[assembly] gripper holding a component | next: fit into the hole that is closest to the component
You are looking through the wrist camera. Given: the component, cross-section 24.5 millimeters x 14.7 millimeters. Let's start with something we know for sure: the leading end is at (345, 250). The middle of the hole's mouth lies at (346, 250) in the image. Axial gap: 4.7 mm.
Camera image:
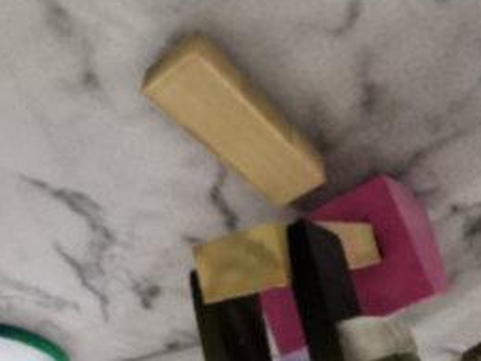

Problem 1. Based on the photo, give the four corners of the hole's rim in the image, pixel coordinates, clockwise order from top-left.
(309, 244), (367, 216), (384, 256), (325, 283)
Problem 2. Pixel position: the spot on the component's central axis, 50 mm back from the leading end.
(283, 258)
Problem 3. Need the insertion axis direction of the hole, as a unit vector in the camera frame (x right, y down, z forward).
[0.40, 0.02, 0.91]
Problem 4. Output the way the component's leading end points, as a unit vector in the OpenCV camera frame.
[0.38, -0.03, 0.92]
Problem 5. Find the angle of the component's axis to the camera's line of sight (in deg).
20°
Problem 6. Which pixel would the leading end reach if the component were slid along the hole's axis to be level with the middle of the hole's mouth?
(350, 250)
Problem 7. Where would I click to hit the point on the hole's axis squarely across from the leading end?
(341, 250)
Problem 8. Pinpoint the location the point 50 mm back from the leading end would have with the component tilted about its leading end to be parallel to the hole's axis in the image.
(279, 249)
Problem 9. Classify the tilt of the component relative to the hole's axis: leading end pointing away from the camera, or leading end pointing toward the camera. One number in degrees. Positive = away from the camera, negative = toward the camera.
1
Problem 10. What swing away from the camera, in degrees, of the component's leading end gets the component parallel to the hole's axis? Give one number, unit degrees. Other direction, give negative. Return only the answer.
-1
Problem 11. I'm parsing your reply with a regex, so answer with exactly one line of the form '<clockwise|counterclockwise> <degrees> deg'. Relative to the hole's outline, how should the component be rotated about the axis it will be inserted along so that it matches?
counterclockwise 10 deg
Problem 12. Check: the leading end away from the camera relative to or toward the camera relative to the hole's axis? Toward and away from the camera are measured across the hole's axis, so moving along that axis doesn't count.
toward
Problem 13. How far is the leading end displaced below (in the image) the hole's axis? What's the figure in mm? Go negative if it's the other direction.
0.0
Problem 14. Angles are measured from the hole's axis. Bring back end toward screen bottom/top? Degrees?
Toward screen top, 3°
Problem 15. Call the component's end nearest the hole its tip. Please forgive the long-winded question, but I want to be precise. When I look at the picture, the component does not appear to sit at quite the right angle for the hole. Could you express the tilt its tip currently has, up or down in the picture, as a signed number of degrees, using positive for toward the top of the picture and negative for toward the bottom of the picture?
+3°
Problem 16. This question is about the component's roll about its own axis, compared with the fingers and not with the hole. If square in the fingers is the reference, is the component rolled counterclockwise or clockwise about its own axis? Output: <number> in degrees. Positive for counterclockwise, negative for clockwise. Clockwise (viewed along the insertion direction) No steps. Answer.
-7
